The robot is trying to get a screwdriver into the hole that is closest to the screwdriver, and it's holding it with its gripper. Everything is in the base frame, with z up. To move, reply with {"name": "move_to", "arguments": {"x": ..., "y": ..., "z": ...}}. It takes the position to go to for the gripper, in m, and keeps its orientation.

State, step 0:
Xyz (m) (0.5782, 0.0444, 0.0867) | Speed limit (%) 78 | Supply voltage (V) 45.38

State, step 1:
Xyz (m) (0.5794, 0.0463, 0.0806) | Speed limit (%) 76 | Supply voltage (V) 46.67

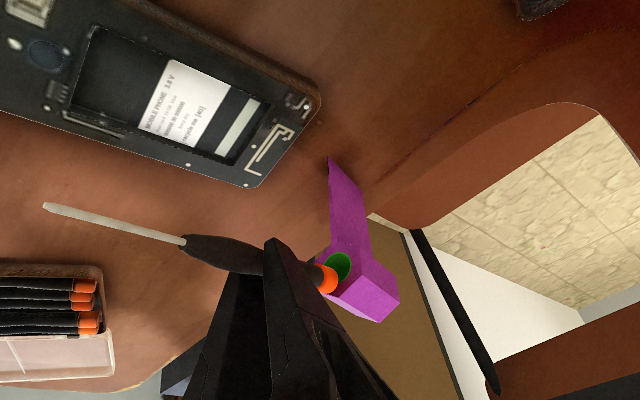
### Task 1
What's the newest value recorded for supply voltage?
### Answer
46.67 V
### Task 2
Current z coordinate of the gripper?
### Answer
0.0806 m
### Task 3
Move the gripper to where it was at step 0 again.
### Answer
{"name": "move_to", "arguments": {"x": 0.5782, "y": 0.0444, "z": 0.0867}}
